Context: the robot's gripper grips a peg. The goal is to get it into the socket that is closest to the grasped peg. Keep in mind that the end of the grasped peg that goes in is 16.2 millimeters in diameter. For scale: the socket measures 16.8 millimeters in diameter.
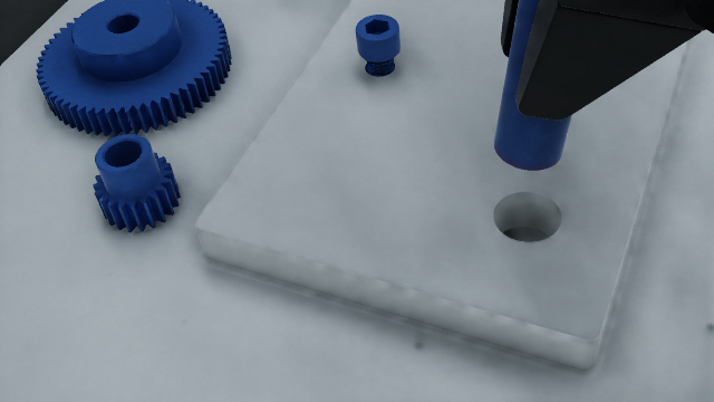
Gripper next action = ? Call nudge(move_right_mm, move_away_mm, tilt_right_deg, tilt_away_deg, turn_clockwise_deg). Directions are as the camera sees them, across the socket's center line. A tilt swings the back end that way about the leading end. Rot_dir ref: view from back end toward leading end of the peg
nudge(1.1, -1.2, -6, -2, 0)
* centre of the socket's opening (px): (527, 215)
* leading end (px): (527, 148)
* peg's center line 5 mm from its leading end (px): (531, 132)
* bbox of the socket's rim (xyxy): [493, 191, 561, 241]
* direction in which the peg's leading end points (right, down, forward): [-0.02, 0.70, 0.72]
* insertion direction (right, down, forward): [0.09, 0.68, 0.73]
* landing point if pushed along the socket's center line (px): (523, 212)
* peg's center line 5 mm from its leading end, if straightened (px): (528, 132)
